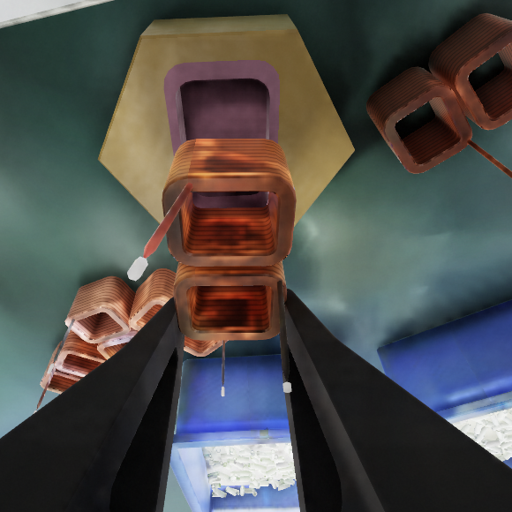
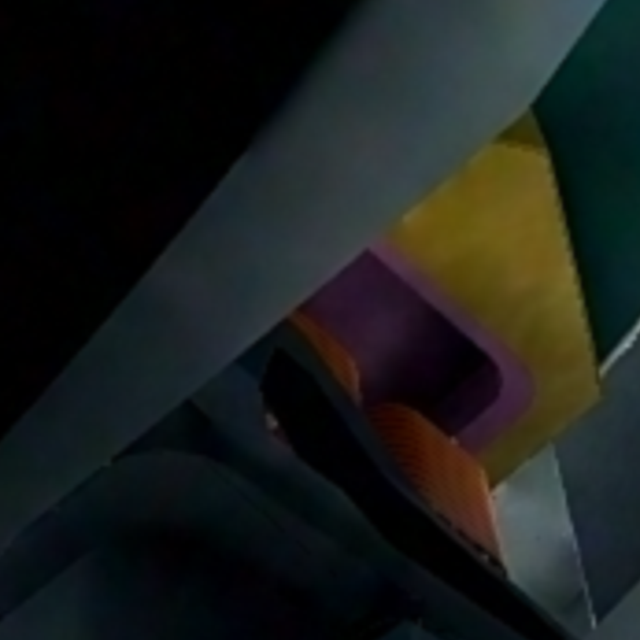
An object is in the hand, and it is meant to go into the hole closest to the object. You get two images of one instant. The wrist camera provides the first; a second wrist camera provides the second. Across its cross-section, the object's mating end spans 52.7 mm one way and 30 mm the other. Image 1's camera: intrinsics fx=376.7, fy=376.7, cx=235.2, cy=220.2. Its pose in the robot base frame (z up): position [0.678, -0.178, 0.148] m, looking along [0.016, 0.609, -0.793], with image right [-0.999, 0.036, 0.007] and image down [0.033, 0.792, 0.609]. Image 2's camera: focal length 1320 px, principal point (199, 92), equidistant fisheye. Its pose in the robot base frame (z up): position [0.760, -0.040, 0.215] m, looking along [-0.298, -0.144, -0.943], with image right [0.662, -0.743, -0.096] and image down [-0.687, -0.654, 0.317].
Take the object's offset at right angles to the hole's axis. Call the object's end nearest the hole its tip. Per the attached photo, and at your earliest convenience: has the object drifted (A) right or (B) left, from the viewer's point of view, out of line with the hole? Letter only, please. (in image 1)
A
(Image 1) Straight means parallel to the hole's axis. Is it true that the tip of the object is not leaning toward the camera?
Yes
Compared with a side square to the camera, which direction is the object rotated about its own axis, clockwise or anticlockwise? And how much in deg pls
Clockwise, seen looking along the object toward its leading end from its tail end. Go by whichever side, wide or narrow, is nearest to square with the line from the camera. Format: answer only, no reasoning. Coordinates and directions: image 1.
Anticlockwise, 2°
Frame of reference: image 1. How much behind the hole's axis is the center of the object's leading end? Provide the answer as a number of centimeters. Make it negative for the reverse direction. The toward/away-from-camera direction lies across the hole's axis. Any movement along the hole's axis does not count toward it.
0.50
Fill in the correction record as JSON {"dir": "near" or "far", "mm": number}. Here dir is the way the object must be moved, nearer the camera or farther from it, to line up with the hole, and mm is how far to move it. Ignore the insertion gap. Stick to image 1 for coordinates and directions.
{"dir": "near", "mm": 5.0}
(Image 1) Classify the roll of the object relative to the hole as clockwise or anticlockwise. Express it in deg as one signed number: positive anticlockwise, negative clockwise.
-2
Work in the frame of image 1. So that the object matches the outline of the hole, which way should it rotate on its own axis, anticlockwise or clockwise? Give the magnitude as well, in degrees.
Anticlockwise, 2°
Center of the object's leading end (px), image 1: (230, 222)
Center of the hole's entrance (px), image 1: (225, 155)
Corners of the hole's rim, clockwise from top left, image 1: (172, 81), (270, 77), (267, 213), (190, 216)
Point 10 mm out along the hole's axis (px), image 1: (225, 169)
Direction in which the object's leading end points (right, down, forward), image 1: [0.00, -0.54, 0.84]
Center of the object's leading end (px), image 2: (303, 443)
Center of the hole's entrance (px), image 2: (339, 344)
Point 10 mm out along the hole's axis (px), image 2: (339, 375)
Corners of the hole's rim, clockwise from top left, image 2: (153, 302), (284, 175), (519, 381), (386, 492)
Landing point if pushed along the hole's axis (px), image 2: (309, 331)
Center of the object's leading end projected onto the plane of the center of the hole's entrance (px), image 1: (231, 167)
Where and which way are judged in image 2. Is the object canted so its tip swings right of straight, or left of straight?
Left
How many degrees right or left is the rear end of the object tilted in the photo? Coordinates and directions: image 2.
4° right.
